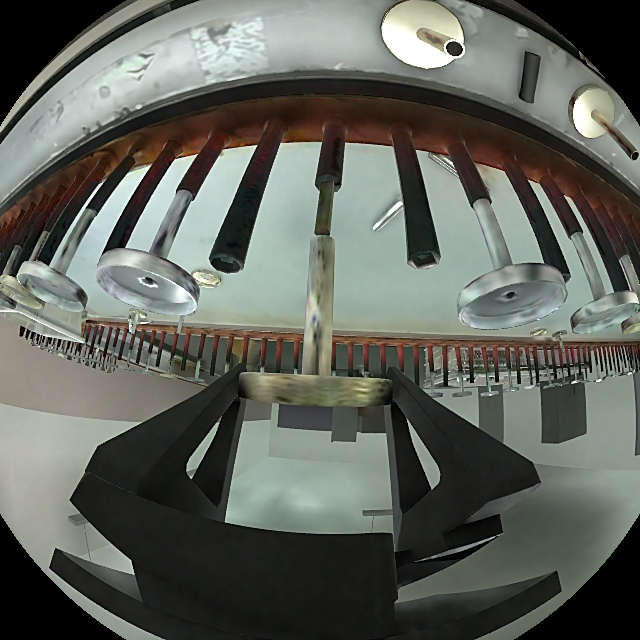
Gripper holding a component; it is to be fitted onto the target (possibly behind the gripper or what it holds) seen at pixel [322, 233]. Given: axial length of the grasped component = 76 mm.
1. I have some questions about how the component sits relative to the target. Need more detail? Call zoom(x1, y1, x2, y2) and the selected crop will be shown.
zoom(280, 210, 380, 310)
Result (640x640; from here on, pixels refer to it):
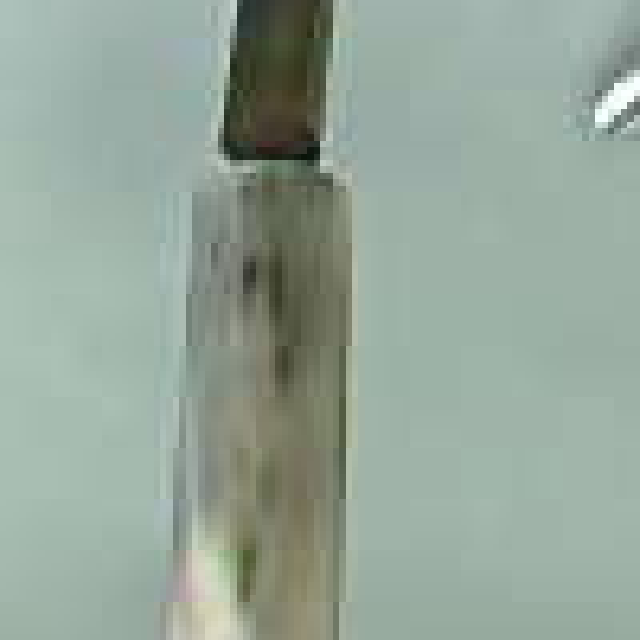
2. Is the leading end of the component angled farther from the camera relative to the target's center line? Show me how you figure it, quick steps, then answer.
If it were straight, the component would be seen about 52° from end-on
It's seen about 58° from end-on
Its tail end leans 58 - 52 = 6° farther from the camera, so its leading end points closer to the camera
=> no
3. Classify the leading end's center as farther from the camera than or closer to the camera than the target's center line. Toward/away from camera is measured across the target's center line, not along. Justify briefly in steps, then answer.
Leading end at [273, 202], target at [270, 151]
Gap along the axis ≈ 3.7 mm
Pushed straight on, it lands at [276, 166]
Its miss has a component of 14.2 px farther from the camera
Scale that way ≈ 7.89 px/mm
Offset = 14.2 / 7.89 = 1.8 mm
=> farther
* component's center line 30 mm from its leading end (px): [255, 559]
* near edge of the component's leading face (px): [276, 159]
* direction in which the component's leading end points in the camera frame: [0.05, -0.97, 0.25]
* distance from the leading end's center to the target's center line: 1.9 mm
